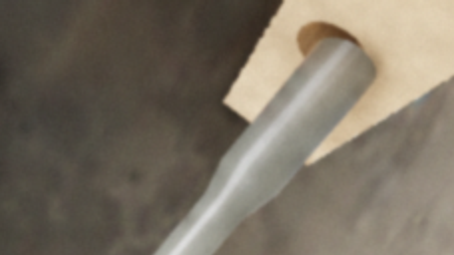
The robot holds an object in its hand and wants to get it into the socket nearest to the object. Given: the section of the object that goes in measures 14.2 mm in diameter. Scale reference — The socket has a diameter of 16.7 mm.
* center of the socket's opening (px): (331, 52)
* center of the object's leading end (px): (344, 63)
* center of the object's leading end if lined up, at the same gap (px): (325, 59)
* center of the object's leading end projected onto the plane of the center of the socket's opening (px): (350, 56)

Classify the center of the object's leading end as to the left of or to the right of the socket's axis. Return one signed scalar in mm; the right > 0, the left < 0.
4

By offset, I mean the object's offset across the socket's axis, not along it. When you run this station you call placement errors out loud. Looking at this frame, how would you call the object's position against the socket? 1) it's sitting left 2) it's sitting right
2

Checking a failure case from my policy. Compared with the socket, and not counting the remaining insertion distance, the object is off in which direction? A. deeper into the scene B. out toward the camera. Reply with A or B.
B
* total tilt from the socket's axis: 1°
